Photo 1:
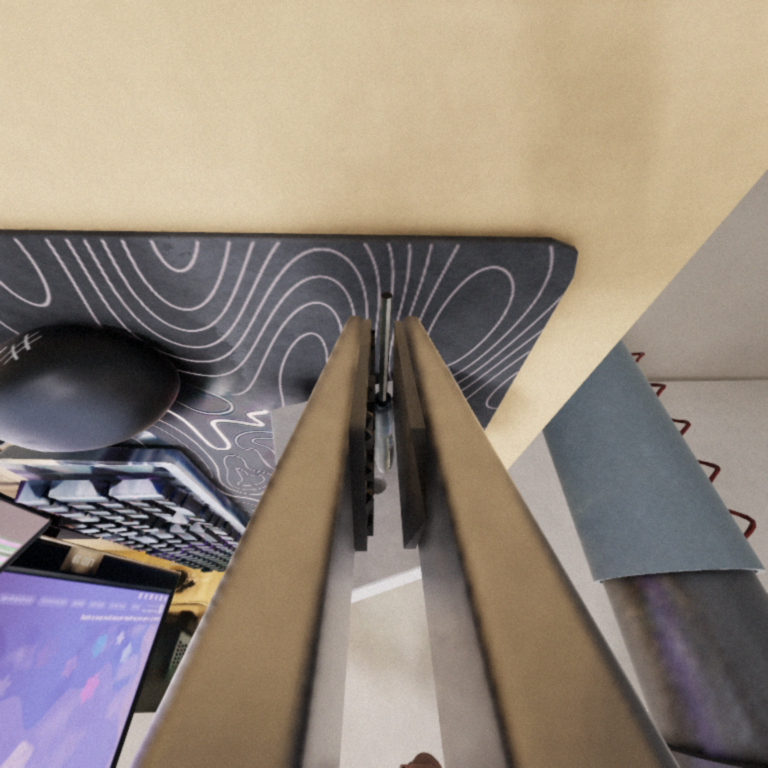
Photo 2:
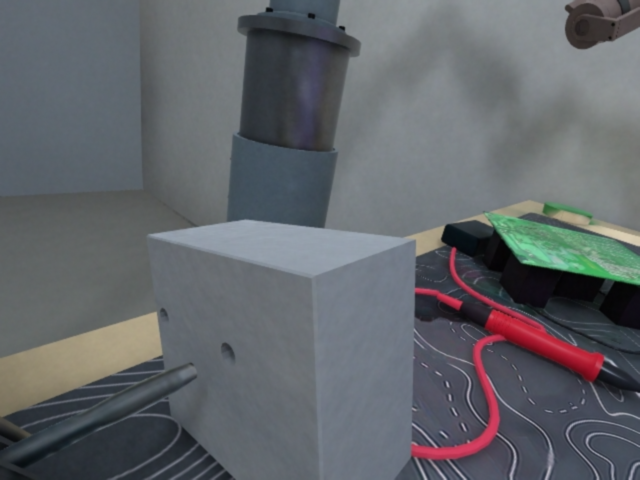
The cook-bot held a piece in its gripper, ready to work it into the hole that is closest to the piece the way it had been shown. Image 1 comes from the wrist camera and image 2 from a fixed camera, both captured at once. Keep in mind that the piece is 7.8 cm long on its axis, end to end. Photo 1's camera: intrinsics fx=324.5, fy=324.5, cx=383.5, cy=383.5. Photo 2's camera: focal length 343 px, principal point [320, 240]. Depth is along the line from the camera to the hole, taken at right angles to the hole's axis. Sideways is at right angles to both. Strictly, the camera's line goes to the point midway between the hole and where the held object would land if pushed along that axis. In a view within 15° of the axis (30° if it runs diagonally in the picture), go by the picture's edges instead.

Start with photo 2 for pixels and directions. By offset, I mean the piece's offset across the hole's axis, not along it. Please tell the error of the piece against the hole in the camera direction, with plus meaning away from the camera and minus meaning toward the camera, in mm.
+4 mm
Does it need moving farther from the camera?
No.
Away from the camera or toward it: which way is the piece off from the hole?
away
